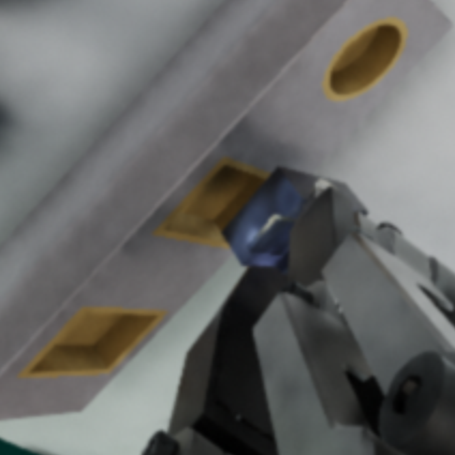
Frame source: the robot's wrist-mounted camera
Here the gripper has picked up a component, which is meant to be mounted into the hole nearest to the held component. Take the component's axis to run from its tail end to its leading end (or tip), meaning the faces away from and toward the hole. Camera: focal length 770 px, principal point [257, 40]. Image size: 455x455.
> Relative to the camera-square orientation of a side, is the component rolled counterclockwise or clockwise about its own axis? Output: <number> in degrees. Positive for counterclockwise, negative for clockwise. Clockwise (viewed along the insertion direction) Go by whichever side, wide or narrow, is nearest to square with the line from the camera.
24

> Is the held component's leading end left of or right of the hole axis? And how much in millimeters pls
Right, 10 mm

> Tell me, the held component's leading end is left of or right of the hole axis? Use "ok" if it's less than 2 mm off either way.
Right

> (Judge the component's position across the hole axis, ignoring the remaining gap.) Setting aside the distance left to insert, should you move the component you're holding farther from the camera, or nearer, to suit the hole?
Farther

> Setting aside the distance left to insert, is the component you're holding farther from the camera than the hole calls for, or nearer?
Nearer

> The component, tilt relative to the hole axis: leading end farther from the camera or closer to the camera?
Farther

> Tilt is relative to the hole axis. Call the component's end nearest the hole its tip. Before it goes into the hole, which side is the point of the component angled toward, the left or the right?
It's angled toward the right.

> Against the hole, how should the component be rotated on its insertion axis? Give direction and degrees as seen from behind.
Clockwise 7°

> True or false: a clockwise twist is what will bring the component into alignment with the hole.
True

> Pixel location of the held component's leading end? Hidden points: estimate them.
[286, 206]

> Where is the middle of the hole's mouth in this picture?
[226, 206]

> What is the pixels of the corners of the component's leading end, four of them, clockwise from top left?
[278, 165], [345, 183], [293, 241], [220, 232]

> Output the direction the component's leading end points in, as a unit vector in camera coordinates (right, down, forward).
[-0.50, -0.60, 0.63]

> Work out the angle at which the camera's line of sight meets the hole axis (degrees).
63°

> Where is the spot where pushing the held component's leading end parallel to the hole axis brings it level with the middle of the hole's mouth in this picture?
[256, 168]
